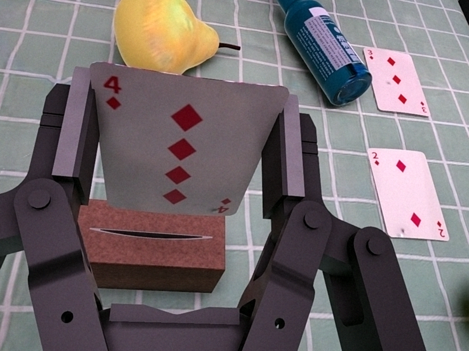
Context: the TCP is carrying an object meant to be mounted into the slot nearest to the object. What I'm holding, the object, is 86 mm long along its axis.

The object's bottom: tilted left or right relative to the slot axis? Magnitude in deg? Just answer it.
1.1° right
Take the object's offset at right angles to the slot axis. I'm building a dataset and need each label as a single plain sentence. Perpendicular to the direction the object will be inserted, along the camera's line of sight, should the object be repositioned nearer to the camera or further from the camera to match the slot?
It should be repositioned further from the camera.
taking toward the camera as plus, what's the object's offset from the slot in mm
+12.1 mm
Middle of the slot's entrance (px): (152, 235)
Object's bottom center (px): (172, 212)
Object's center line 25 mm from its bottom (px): (177, 184)
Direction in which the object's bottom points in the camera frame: [-0.19, 0.51, 0.84]
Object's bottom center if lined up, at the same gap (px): (158, 186)
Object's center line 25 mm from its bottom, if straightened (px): (178, 185)
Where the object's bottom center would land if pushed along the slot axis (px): (163, 257)
